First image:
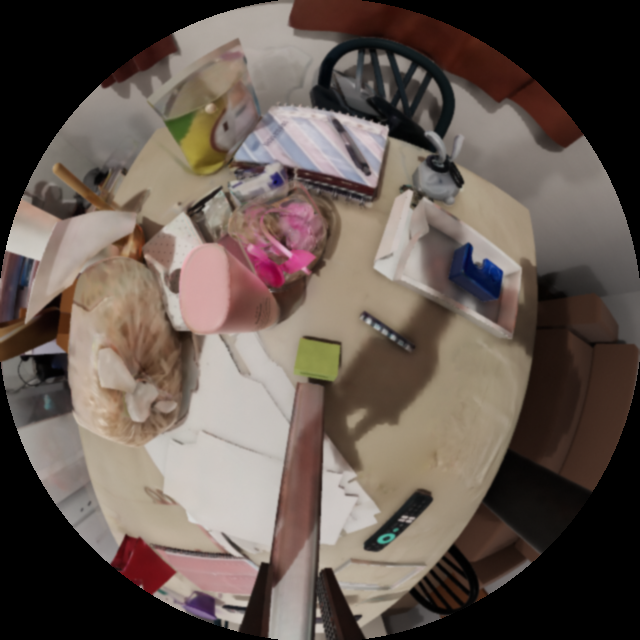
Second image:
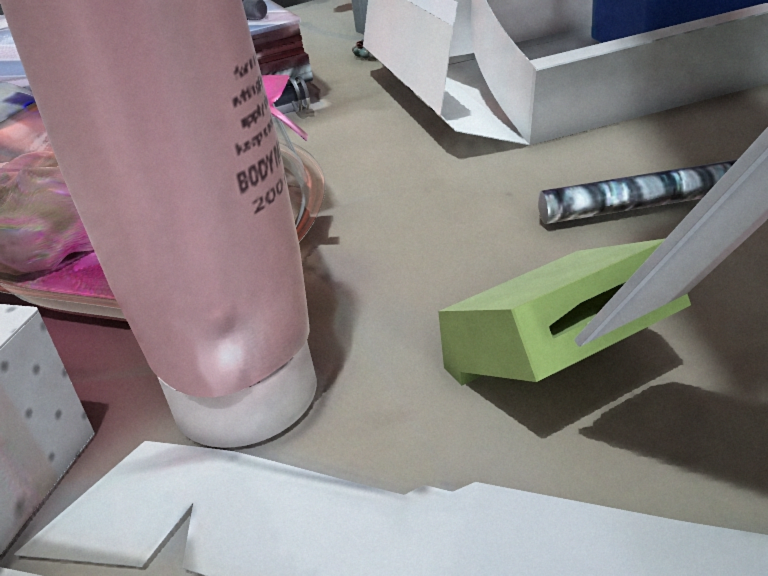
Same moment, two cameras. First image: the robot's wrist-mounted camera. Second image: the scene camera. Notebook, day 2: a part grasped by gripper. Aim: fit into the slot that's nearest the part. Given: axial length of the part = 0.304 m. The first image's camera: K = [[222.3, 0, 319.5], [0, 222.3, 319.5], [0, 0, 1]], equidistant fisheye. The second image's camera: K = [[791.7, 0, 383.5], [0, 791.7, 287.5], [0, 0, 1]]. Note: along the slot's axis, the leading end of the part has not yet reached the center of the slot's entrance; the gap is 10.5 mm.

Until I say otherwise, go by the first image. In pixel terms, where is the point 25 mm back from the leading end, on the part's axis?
(309, 401)

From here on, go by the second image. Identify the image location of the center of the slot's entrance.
(605, 302)

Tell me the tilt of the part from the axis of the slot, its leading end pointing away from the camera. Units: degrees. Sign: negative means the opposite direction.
10

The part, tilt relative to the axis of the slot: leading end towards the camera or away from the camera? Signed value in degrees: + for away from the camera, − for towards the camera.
10

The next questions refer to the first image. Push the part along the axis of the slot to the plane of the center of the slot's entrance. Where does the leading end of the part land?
(312, 375)

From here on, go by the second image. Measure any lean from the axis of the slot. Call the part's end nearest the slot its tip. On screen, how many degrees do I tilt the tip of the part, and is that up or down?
26°, up

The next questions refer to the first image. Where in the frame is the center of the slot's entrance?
(314, 375)

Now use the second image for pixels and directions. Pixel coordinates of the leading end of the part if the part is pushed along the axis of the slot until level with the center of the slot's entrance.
(600, 314)

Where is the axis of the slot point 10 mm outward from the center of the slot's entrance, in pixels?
(634, 301)

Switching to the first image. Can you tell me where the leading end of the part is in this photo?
(311, 384)

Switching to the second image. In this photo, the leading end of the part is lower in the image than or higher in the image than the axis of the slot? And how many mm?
3 mm lower

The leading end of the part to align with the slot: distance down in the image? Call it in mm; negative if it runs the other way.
-3

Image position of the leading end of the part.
(630, 313)

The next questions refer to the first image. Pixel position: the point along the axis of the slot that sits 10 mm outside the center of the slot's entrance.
(313, 383)

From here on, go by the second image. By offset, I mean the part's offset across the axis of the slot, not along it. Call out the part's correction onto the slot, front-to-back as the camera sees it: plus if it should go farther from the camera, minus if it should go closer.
+2 mm

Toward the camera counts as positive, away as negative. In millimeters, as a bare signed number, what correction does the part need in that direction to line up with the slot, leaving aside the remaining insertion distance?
-2

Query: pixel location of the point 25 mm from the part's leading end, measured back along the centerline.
(687, 256)
